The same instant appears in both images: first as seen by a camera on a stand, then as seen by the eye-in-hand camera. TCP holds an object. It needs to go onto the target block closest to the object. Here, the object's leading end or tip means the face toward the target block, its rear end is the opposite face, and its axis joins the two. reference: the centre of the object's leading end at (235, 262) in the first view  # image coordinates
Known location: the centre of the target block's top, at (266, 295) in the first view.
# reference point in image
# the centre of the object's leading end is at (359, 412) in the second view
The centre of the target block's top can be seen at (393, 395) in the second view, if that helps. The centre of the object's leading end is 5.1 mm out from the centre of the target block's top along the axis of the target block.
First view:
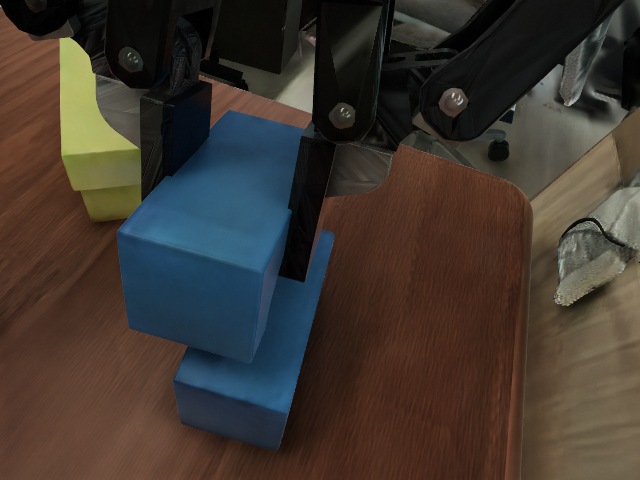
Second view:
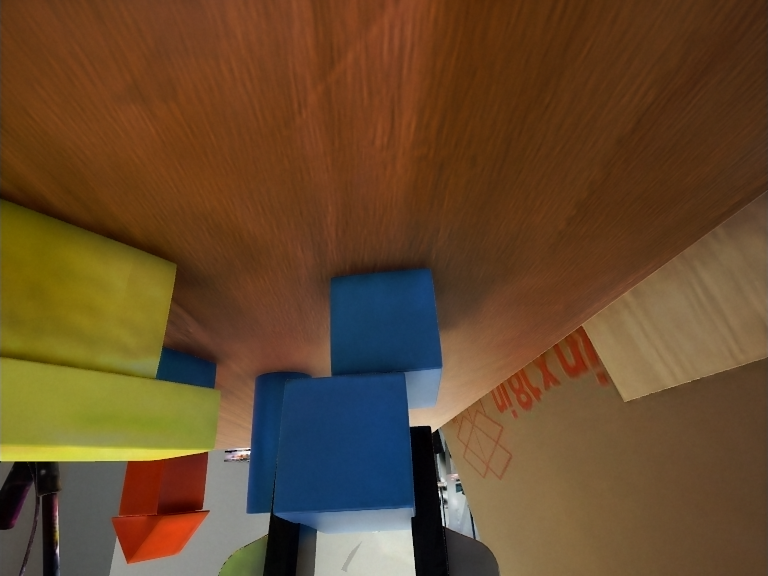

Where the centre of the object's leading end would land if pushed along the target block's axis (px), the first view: (234, 273)
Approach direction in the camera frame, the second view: [-0.06, -0.90, 0.43]
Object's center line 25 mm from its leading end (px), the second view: (359, 506)
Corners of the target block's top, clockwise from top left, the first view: (249, 208), (337, 231), (289, 415), (169, 382)
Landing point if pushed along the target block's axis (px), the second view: (358, 395)
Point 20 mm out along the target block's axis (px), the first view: (271, 248)
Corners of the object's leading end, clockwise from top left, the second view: (284, 377), (405, 370), (409, 436), (328, 440)
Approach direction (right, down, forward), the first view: [-0.15, 0.65, 0.74]
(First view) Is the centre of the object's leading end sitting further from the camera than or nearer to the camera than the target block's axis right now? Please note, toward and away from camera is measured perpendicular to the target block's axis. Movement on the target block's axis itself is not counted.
Further
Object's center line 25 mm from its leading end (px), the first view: (241, 186)
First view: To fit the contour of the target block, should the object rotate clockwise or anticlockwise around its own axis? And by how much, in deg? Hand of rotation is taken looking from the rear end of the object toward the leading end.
Anticlockwise, 1°
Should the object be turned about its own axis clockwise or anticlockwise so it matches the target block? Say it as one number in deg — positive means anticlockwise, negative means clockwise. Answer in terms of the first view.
1
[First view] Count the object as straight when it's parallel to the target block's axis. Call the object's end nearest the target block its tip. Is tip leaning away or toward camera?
toward
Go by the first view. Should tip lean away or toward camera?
away
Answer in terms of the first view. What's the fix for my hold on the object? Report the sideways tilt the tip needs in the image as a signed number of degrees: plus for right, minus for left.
2°
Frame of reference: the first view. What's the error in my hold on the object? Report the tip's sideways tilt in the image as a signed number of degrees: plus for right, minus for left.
-2°
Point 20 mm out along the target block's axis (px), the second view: (398, 464)
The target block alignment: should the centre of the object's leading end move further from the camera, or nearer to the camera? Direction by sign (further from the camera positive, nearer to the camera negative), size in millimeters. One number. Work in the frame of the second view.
3
